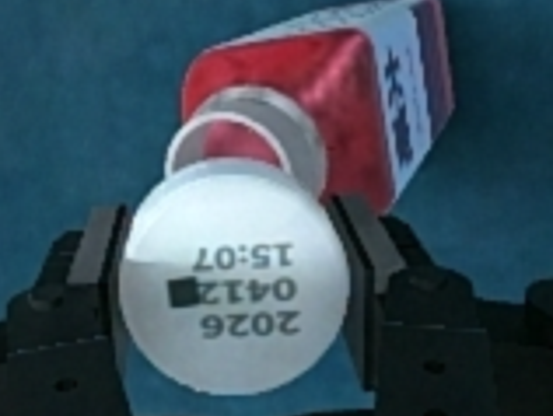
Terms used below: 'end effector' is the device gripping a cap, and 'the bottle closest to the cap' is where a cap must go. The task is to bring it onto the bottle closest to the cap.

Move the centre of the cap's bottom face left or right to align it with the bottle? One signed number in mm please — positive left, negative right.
+18.1
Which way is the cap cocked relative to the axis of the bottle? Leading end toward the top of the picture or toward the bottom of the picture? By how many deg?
down, 8 degrees
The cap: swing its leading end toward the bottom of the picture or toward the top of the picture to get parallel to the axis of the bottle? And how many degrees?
up, 8 degrees
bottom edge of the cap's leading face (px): (230, 361)
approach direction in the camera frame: [0.41, -0.27, 0.87]
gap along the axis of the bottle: 42.0 mm
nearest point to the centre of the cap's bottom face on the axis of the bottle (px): (146, 239)
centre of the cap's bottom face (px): (230, 261)
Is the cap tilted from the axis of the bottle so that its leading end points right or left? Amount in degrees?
left, 24 degrees
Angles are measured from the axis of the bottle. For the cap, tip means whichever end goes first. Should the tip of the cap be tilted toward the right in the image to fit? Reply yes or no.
yes
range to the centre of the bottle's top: 19.6 cm
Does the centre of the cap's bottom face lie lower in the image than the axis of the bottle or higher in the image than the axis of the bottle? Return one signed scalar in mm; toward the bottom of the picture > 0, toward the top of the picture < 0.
+1.3
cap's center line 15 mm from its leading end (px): (233, 286)
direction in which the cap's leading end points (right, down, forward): [0.00, -0.17, 0.99]
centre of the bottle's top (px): (227, 179)
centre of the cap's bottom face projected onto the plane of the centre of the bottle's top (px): (298, 194)
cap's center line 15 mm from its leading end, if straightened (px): (198, 293)
